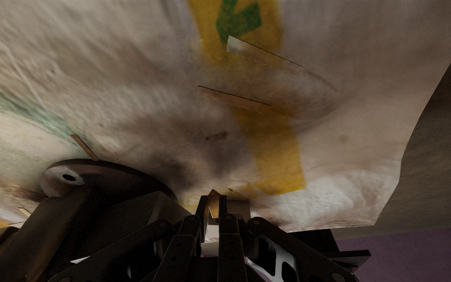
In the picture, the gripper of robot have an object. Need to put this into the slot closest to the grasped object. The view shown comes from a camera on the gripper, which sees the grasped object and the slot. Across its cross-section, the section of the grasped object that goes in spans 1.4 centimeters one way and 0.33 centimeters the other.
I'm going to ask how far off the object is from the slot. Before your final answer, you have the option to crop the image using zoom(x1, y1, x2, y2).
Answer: zoom(180, 160, 280, 260)
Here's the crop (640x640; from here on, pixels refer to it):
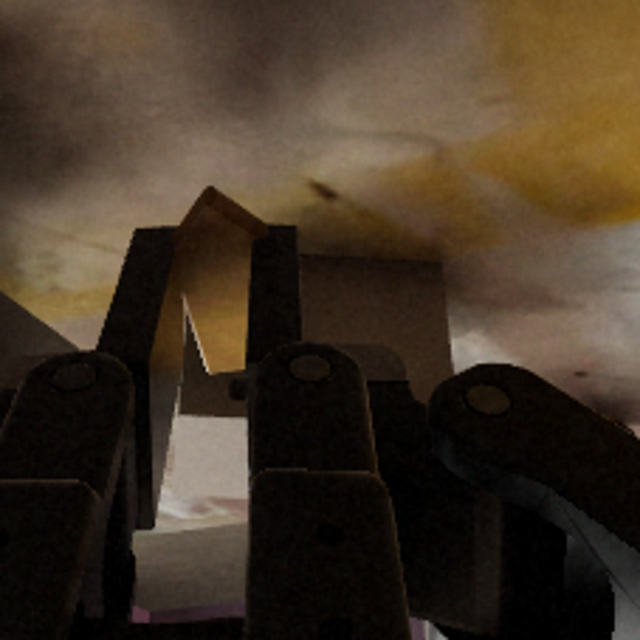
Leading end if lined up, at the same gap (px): (272, 362)
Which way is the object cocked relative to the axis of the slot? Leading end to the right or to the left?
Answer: Right
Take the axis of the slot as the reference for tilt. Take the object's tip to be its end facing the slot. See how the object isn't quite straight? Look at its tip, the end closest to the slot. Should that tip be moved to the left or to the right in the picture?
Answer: Left
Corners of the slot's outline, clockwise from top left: (229, 378), (303, 382), (303, 403), (228, 400)
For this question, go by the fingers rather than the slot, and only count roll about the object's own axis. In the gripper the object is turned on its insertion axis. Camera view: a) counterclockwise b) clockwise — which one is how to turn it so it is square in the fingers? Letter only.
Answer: b
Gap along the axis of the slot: 13.4 mm
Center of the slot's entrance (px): (266, 391)
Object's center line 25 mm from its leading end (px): (232, 317)
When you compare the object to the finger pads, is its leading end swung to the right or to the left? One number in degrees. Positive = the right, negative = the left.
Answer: 2
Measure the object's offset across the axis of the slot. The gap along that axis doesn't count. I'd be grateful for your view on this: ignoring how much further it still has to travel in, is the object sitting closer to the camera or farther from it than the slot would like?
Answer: closer
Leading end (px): (241, 362)
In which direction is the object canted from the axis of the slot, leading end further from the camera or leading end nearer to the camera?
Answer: Further
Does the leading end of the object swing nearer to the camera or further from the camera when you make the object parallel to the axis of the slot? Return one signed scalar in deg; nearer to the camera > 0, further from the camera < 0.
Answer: 8
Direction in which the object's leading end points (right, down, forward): [0.02, 0.65, 0.76]
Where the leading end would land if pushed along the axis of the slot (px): (236, 391)
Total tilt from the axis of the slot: 10°
